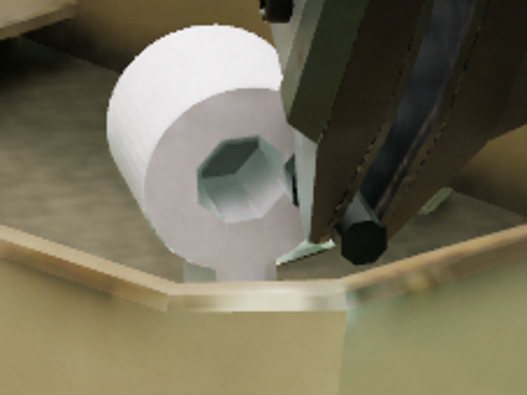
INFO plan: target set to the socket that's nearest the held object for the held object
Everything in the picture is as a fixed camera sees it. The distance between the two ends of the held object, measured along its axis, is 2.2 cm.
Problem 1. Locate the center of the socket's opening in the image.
(241, 179)
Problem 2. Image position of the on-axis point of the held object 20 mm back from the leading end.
(360, 238)
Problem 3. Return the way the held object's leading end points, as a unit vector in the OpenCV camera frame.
[-0.24, -0.37, 0.90]
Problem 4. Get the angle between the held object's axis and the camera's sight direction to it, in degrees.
26.9 degrees
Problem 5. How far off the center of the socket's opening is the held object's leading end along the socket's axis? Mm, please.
4 mm
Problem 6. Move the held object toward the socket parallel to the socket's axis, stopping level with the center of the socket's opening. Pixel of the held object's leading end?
(309, 159)
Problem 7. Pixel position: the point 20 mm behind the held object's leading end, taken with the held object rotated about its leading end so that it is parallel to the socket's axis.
(364, 242)
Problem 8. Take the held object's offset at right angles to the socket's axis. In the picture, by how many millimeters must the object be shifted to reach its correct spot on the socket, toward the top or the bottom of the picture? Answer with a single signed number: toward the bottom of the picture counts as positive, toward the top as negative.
+2 mm
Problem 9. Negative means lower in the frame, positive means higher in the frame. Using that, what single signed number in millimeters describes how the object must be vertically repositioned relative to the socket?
-2 mm
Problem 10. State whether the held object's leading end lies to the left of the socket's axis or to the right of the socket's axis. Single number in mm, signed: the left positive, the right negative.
-9
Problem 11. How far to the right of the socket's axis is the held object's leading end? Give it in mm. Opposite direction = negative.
9
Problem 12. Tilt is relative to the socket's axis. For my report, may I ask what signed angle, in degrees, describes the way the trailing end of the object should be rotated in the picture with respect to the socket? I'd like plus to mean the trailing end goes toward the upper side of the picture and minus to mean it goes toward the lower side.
-2.0°
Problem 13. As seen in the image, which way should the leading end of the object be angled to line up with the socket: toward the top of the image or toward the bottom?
top
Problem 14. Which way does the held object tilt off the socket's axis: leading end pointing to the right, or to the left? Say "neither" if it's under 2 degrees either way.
neither
